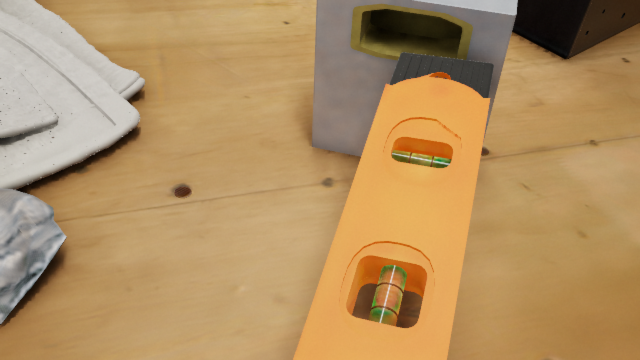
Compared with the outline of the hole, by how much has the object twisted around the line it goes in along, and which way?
Anticlockwise, 3°.
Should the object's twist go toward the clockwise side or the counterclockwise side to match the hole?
clockwise
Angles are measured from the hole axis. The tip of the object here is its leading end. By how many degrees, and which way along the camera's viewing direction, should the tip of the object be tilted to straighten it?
9° away from the camera
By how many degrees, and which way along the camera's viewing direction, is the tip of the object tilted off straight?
9° toward the camera
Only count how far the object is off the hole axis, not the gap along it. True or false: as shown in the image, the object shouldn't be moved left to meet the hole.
False
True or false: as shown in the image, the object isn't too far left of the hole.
True
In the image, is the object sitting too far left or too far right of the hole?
Right
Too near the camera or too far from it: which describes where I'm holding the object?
Too far from it.
